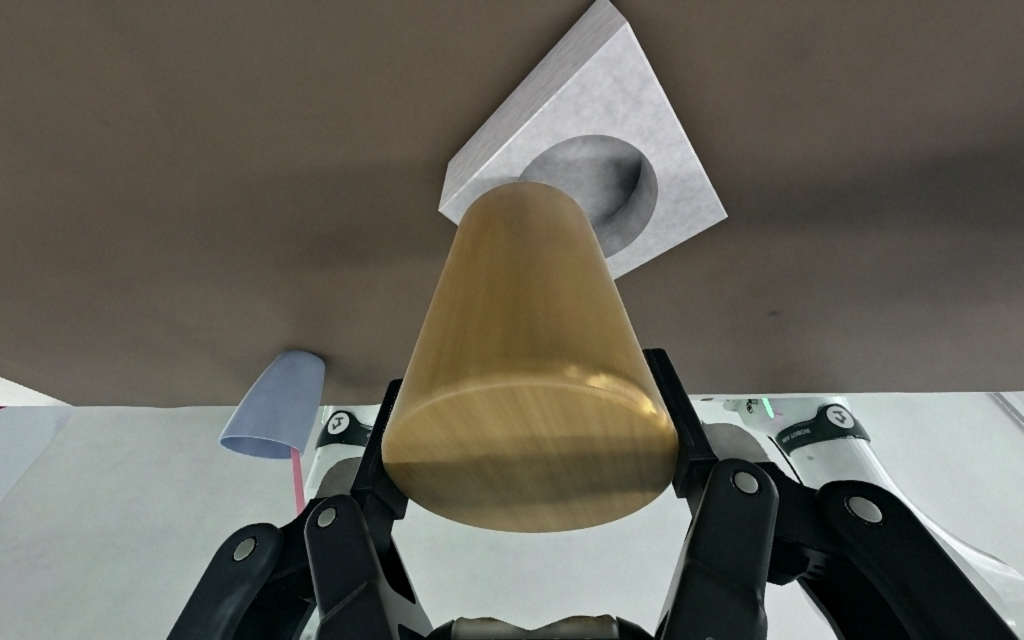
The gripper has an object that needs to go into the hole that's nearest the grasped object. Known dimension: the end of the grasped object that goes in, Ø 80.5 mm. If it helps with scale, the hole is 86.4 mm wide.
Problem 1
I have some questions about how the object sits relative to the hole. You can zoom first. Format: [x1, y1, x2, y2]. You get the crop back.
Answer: [290, 40, 840, 590]
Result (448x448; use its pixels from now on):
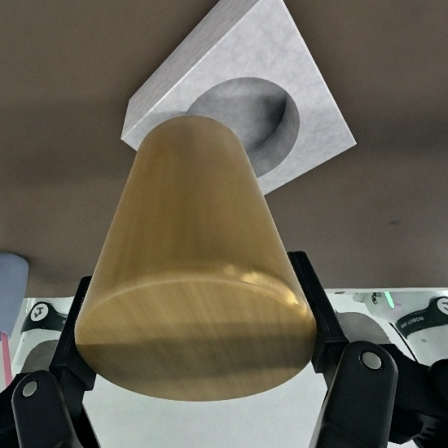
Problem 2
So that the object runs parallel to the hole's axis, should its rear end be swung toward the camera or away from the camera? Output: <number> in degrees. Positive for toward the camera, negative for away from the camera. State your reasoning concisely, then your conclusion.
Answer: If it were straight, the object would be seen about 41° from end-on
It's seen about 27° from end-on
Its rear end leans 41 - 27 = 14° toward the camera, so its leading end points away from the camera
=> -14
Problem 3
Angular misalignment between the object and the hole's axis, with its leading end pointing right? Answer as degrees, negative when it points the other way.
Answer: -1
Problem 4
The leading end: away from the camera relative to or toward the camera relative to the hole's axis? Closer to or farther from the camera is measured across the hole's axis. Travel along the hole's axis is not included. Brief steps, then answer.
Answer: Leading end at (191, 173), hole at (237, 139)
Gap along the axis ≈ 21.6 mm
Pushed straight in, it lands at (190, 154)
Its miss has a component of 6.1 px away from the camera
Scale that way ≈ 1.12 px/mm
Offset = 6.1 / 1.12 = 5.4 mm
=> away
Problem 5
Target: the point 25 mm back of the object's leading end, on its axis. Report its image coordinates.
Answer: (191, 191)
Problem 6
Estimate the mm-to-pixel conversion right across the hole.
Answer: 1.4
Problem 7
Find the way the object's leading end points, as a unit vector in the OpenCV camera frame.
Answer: [0.02, -0.63, 0.78]
